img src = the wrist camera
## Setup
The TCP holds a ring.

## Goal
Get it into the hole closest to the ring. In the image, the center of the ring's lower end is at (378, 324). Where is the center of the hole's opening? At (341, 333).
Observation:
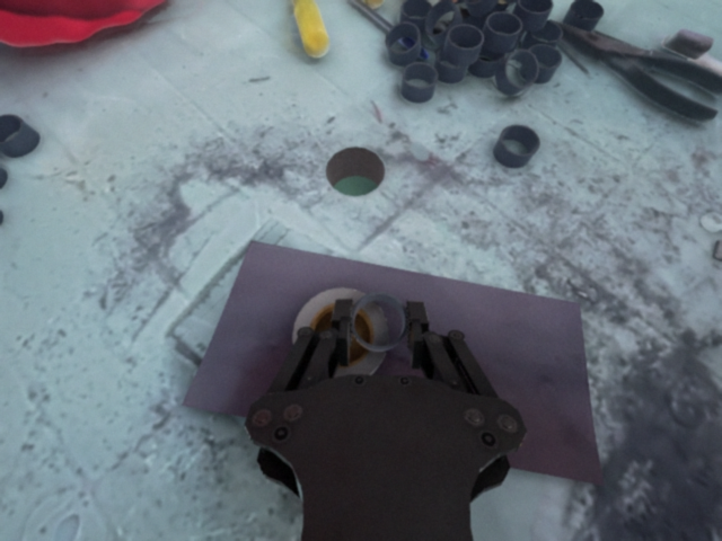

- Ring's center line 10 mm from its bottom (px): (379, 321)
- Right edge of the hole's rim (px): (370, 333)
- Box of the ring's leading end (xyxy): [351, 297, 405, 351]
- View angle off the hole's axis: 10°
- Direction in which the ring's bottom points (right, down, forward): [0.01, 0.31, 0.95]

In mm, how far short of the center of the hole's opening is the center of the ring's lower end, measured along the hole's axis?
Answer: Hard to tell from nearly end-on: about 0 to 12 mm. A side view would help.
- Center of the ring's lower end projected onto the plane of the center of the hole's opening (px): (378, 325)
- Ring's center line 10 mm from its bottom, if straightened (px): (379, 320)

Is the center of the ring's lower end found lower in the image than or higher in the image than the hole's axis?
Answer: Higher

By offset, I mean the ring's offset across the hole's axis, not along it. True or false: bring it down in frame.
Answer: True

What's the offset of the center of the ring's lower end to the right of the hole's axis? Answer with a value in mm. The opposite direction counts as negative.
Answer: 21
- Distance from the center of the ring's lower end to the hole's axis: 21 mm
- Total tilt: 2°
